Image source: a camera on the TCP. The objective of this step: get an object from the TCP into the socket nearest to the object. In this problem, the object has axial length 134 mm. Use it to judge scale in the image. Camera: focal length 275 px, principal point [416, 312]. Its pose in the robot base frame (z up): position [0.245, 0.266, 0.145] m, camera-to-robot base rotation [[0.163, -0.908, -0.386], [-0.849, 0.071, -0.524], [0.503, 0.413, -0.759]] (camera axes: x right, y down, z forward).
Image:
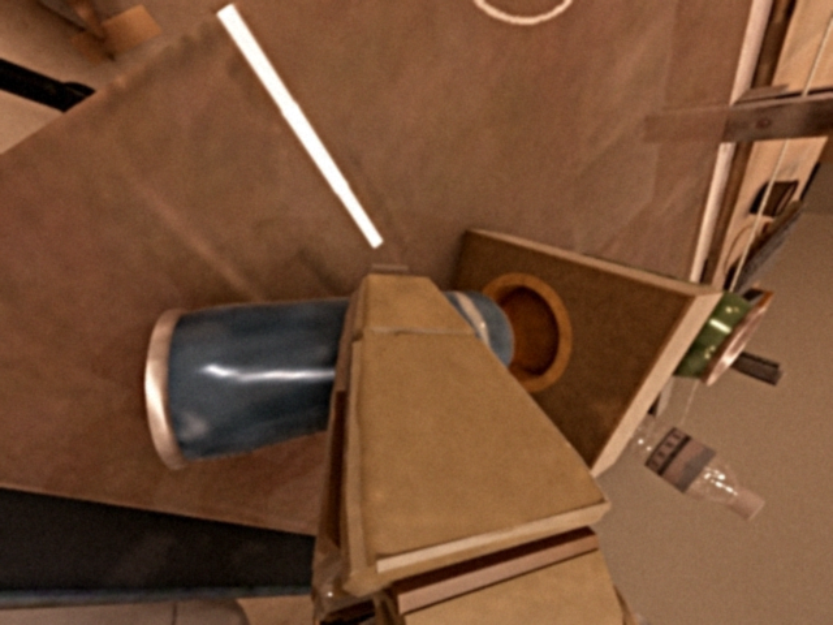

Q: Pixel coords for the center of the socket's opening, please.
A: [512, 332]

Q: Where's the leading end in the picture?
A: [486, 337]

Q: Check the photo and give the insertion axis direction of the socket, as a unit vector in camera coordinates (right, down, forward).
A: [0.85, -0.07, 0.52]

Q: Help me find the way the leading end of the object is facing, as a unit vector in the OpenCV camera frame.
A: [0.89, -0.08, 0.45]

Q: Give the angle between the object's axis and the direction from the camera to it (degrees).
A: 50°

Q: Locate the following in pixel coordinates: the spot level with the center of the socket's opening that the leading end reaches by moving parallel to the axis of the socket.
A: [503, 334]

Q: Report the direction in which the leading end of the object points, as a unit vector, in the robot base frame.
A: [0.04, -1.00, 0.07]

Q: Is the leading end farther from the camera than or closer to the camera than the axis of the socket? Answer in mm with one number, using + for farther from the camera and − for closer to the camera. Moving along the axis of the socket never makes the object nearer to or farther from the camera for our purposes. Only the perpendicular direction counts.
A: 7.0

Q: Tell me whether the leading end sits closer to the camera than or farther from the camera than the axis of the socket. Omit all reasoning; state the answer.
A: Farther

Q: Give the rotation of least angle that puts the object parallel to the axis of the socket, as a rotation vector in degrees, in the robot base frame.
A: [4, 0, -3]

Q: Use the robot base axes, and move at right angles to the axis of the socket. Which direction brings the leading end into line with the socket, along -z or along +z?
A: +z

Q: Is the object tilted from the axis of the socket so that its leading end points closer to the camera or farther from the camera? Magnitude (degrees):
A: Closer, 5°

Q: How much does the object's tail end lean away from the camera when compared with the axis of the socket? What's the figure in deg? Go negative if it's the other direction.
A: 5

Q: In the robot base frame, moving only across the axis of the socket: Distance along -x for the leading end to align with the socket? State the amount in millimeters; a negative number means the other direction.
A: -4.2

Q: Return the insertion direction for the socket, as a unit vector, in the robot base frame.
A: [0.00, -1.00, 0.00]
